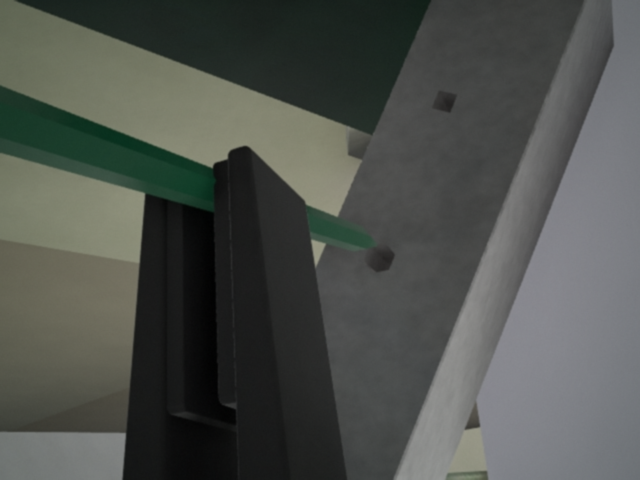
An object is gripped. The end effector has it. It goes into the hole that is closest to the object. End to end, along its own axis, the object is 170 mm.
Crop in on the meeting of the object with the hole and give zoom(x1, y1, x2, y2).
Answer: zoom(330, 190, 430, 290)
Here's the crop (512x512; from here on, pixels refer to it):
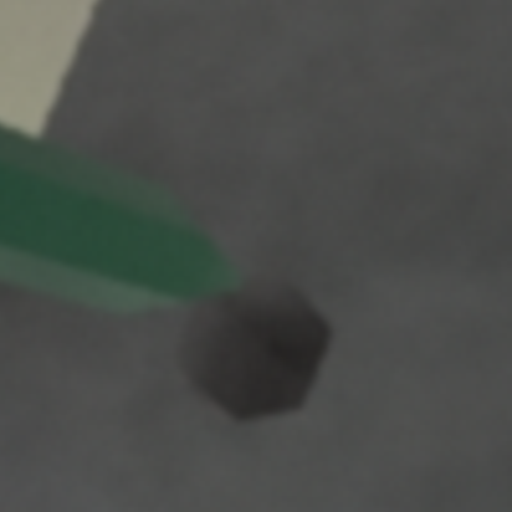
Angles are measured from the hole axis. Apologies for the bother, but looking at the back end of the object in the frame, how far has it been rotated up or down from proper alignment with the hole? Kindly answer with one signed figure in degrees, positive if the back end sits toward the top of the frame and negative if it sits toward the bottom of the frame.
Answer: -11°
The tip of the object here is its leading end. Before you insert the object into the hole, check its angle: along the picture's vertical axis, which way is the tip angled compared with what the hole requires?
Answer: Up
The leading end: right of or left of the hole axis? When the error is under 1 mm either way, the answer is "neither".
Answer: neither
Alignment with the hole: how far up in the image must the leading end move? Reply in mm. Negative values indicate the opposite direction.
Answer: -3.4
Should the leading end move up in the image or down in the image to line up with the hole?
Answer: down
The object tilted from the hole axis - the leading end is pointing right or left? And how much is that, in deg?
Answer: 0 degrees
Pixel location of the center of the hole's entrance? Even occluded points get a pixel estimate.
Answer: x=250, y=347
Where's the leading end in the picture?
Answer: x=234, y=281
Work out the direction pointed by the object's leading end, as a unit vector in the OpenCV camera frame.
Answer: [0.35, 0.10, 0.93]
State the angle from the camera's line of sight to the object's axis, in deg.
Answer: 17
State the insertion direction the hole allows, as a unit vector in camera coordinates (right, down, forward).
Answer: [0.37, 0.29, 0.88]
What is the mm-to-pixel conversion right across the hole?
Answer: 16.6
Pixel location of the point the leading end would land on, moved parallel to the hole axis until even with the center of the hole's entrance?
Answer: x=245, y=291
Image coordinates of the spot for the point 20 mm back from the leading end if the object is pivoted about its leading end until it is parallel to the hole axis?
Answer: x=121, y=172
